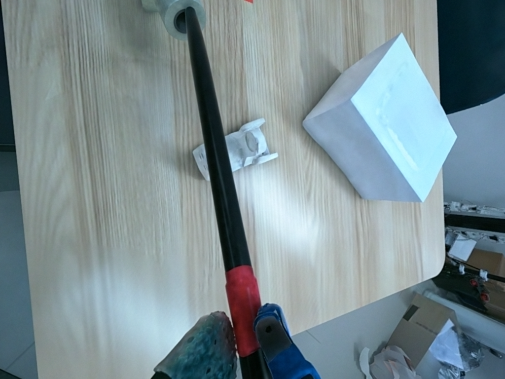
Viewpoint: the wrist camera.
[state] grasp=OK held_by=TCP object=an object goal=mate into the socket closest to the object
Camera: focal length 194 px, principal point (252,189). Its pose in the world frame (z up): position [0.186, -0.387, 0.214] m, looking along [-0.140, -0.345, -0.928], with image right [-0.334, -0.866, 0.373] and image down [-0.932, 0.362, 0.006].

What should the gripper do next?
Swing the object's back end 9° to the right and 16° further from the camera, pivoting on its leading end. Shift the object 6.0 mm to the left and 6.4 mm further from the camera. Then slide it straight in.
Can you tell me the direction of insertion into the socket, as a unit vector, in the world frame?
[0.98, 0.00, -0.20]
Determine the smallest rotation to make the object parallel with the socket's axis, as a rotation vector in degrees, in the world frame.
[3, -11, 15]
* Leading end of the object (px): (190,10)
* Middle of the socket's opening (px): (186,21)
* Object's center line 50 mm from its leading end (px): (199,61)
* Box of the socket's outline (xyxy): [175, 11, 195, 31]
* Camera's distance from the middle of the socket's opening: 19.6 cm
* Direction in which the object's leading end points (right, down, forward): [-0.22, -0.92, 0.31]
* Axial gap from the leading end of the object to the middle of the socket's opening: 0.5 mm
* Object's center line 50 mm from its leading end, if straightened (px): (218,73)
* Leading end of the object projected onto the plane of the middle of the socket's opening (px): (189,10)
